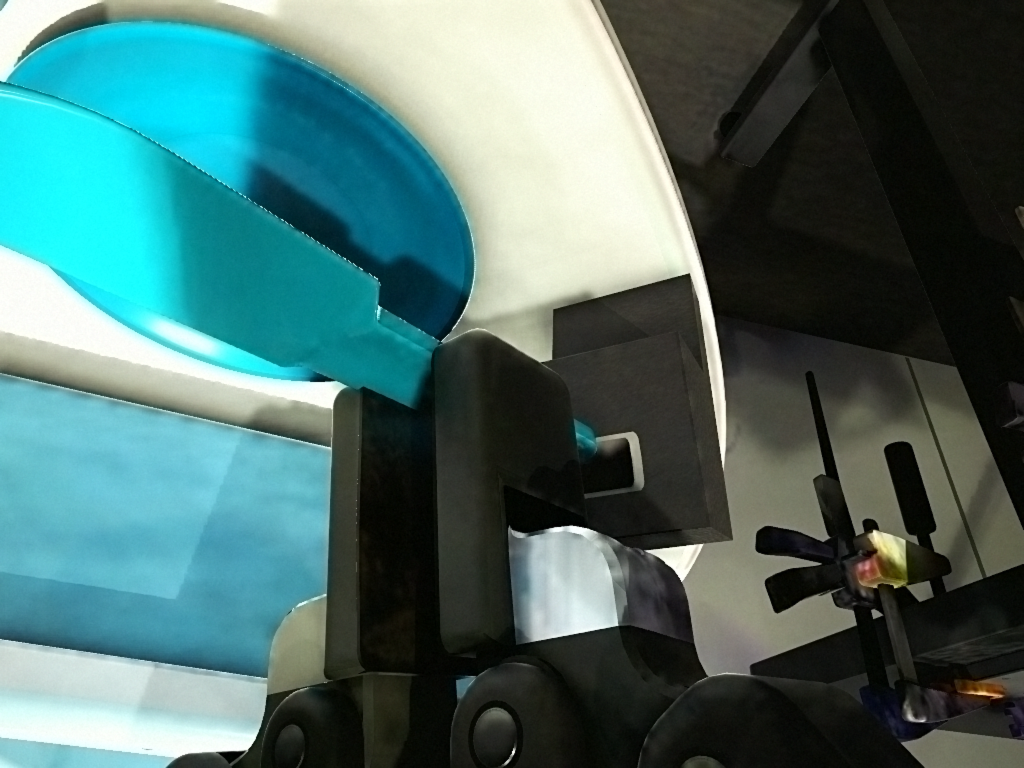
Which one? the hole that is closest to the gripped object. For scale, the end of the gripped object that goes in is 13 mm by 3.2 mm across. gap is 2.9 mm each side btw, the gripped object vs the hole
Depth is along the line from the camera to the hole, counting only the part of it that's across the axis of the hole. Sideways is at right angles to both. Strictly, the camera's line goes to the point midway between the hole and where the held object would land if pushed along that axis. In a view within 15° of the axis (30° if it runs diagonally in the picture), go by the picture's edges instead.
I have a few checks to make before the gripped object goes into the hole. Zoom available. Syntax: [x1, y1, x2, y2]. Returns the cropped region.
[420, 320, 730, 630]
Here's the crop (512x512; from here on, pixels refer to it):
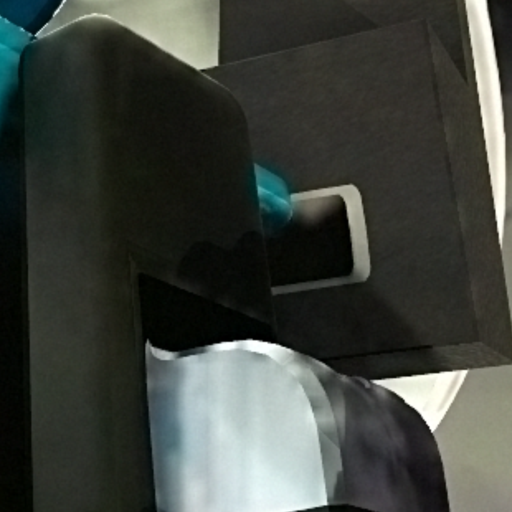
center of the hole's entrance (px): x=266, y=246
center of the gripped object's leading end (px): x=261, y=226
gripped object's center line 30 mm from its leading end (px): x=79, y=135
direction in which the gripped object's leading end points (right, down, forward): [0.59, 0.34, 0.73]
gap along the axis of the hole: 4.5 mm
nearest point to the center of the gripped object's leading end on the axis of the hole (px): x=252, y=239
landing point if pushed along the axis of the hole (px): x=274, y=234
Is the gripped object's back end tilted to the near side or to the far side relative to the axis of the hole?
far side
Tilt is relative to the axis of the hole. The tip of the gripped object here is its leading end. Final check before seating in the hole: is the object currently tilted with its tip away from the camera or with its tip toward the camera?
It is tilted with its tip 13° toward the camera.
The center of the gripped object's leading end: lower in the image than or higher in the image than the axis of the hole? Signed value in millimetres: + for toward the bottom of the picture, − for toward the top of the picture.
-1.6
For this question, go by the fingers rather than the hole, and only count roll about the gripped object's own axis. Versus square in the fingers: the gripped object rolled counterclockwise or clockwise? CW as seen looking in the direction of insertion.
counterclockwise
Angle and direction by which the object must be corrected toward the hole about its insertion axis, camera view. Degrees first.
7° clockwise
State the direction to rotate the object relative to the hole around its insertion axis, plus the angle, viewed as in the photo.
clockwise, 7°
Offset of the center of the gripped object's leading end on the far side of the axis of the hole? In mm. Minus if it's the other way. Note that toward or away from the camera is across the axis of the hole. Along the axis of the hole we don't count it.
-0.2
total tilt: 13 deg
